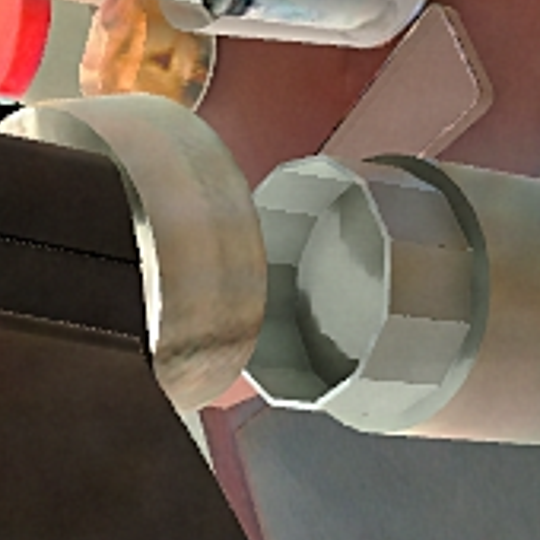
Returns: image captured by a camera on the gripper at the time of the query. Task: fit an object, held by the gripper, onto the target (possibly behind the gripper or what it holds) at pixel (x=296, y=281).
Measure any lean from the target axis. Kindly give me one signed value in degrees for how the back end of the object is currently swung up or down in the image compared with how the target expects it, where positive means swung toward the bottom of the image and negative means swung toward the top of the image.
+13°
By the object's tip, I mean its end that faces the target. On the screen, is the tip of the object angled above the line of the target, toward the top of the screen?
Yes
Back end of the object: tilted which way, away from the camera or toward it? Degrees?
Toward the camera, 13°
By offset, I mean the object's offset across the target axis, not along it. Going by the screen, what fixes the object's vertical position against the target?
Bring it lower
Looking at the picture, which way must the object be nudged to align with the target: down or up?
Down
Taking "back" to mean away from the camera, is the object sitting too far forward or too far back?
too far forward
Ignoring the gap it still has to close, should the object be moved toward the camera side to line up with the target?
No
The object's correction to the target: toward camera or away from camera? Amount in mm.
Away from camera, 9.6 mm.
